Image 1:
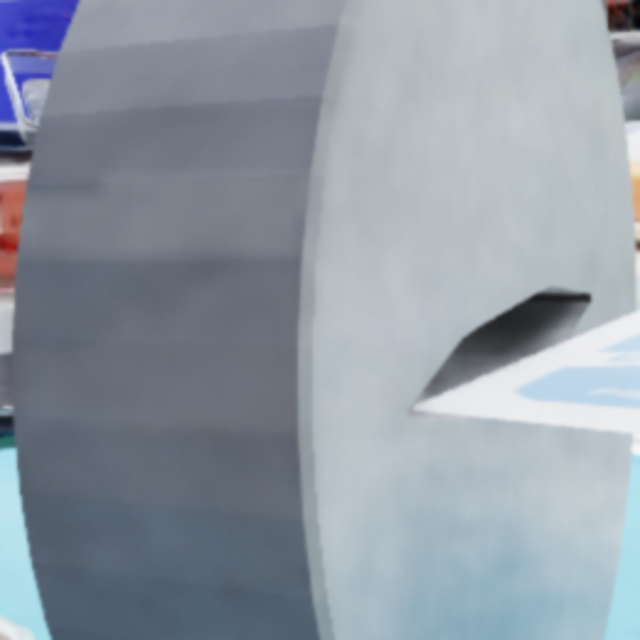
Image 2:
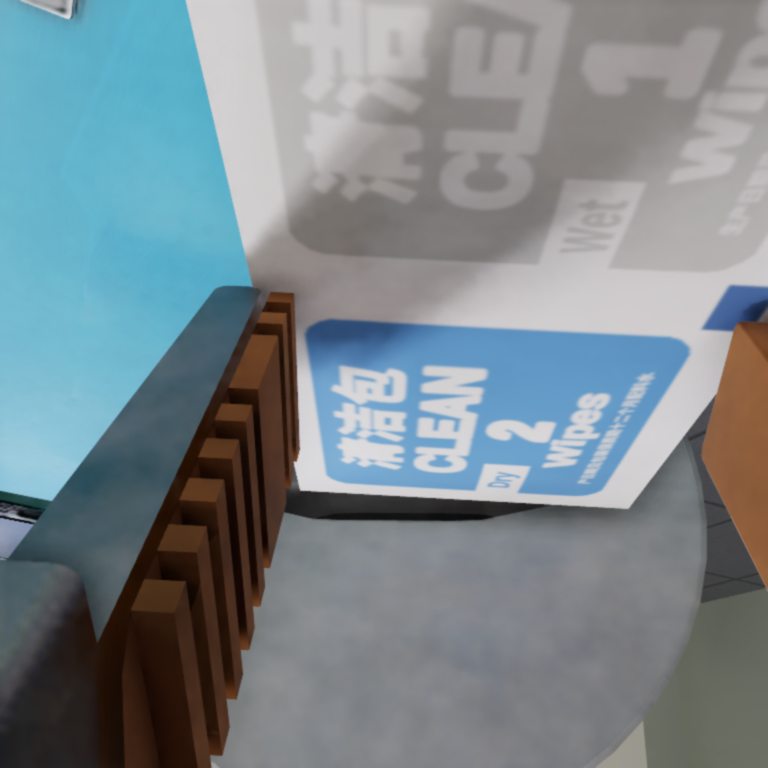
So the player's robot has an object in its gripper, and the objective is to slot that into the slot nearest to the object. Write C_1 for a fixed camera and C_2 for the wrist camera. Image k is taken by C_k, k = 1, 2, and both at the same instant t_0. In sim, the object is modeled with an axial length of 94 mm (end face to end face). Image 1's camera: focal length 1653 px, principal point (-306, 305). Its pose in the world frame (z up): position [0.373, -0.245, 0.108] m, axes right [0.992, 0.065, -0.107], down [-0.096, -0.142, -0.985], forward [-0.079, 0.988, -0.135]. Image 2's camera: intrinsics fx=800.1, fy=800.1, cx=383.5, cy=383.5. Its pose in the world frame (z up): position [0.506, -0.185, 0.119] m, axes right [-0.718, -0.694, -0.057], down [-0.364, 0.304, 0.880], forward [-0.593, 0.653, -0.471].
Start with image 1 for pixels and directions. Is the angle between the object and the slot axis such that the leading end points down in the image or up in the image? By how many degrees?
3° up
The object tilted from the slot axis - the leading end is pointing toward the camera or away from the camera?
Away
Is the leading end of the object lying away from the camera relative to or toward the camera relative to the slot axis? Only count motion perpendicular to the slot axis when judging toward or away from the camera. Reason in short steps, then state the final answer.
Image 1: leading end at (554, 347), slot at (511, 348)
Image 2: leading end at (463, 498), slot at (395, 498)
Let g be the gap along the axis, d the offset away from image 1's camera, and s the offset downward in image 1
s ≈ -0.2 mm
In image 1 it looks 2.9 mm out along the axis: 0.96 g + 0.27 d = 2.9
In image 2 it looks 8.7 mm across the axis (right is positive): -0.84 d + 0.54 s = 8.7
Solving: g = 6.0 mm, d = -10.5 mm
Answer: Toward
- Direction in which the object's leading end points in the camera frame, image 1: [-0.64, -0.06, 0.76]
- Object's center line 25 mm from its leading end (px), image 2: (484, 415)
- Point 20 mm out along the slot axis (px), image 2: (375, 442)
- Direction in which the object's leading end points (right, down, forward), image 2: [0.00, 0.49, 0.87]
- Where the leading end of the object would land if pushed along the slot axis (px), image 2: (465, 513)
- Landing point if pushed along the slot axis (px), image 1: (471, 345)
